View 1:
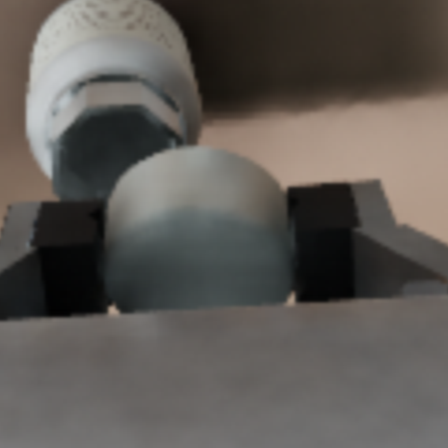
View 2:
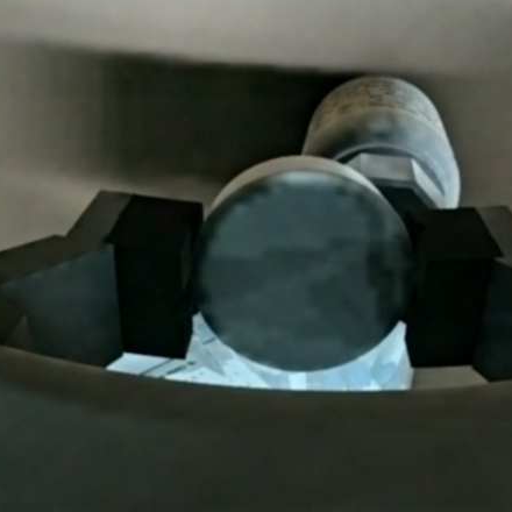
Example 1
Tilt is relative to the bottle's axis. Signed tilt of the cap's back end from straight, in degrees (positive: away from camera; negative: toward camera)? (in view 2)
-14°
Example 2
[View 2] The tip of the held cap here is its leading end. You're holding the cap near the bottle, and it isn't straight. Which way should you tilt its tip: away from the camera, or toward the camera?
toward
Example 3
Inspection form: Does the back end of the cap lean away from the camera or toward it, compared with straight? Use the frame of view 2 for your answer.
The back end leans 14° toward the camera.
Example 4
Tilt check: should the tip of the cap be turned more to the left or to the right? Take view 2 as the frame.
right
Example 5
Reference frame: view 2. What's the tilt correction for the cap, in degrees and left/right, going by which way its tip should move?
7° right
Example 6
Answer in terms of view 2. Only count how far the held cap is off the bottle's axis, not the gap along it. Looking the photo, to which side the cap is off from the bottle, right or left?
Left
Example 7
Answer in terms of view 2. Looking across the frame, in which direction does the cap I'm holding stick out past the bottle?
To the left.
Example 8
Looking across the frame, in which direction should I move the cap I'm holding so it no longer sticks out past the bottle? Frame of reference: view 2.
To the right.
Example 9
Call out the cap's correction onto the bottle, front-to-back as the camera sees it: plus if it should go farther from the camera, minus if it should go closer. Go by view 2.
+4 mm
